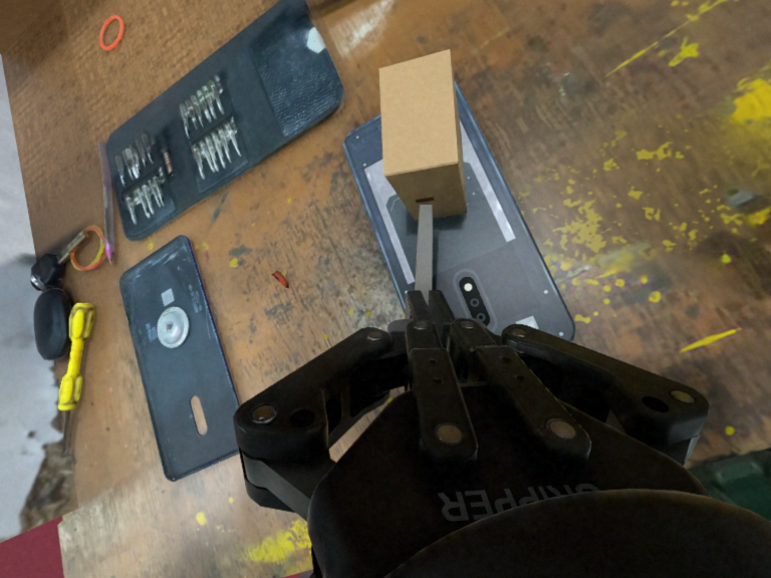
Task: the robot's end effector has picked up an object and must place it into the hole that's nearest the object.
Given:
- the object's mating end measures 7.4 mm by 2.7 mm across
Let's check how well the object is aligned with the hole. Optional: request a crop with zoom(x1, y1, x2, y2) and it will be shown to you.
zoom(360, 180, 470, 290)
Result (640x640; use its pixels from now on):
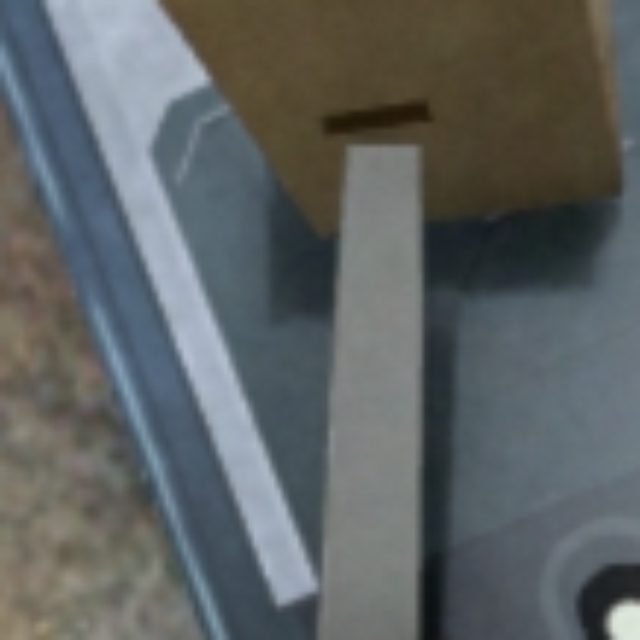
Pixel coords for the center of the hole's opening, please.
(374, 118)
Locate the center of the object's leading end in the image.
(382, 145)
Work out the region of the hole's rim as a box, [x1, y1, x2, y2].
[313, 100, 434, 137]
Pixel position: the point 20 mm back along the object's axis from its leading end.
(376, 390)
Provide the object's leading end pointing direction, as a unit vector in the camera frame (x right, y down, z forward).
[0.00, -0.97, -0.23]
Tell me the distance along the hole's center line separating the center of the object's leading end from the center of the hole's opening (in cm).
0.49
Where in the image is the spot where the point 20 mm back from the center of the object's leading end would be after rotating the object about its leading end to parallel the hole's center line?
(396, 383)
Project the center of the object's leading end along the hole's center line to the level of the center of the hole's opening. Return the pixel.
(379, 89)
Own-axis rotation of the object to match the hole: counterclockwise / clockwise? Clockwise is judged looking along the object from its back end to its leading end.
counterclockwise
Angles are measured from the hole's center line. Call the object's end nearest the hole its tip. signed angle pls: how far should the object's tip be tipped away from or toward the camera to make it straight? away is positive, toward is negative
+20°
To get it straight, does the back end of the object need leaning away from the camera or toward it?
Toward the camera
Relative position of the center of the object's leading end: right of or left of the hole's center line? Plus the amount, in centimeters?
0.06 cm right
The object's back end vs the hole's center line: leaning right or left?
left
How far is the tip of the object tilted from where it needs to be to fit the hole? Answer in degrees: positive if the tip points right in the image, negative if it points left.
+5°
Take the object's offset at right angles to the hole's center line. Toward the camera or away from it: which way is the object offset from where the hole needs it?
Toward
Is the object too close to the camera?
Yes.
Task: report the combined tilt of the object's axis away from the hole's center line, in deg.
21
